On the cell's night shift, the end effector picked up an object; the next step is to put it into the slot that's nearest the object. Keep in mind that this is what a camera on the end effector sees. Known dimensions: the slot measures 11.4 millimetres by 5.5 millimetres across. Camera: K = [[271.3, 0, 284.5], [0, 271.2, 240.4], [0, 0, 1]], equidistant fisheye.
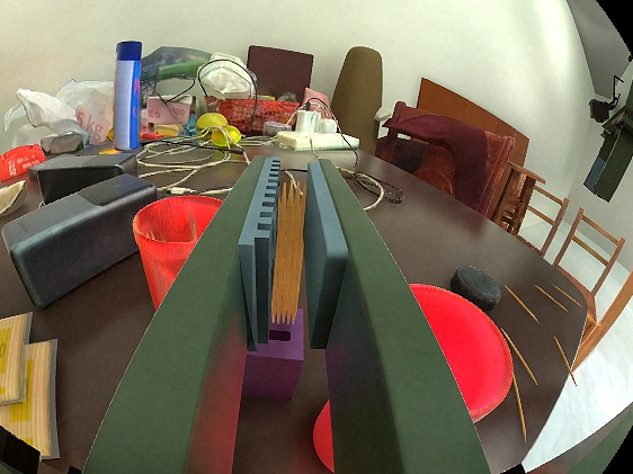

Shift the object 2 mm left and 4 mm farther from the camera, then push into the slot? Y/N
No. That move goes the wrong way. Swing the object's top 4° right, pivoting on its lower end. Move the object 2 mm left and 4 mm closer to the camera. Then push it straight in.

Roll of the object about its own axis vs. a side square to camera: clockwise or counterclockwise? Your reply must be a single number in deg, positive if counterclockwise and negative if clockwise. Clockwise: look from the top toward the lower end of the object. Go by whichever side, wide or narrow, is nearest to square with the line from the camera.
2
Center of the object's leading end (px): (283, 322)
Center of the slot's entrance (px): (277, 335)
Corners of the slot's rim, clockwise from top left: (263, 328), (290, 331), (290, 341), (262, 338)
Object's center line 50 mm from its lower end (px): (290, 214)
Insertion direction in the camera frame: [-0.12, 0.85, 0.52]
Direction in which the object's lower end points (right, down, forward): [-0.05, 0.84, 0.54]
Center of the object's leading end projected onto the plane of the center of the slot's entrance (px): (282, 327)
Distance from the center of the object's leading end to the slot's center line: 5 mm
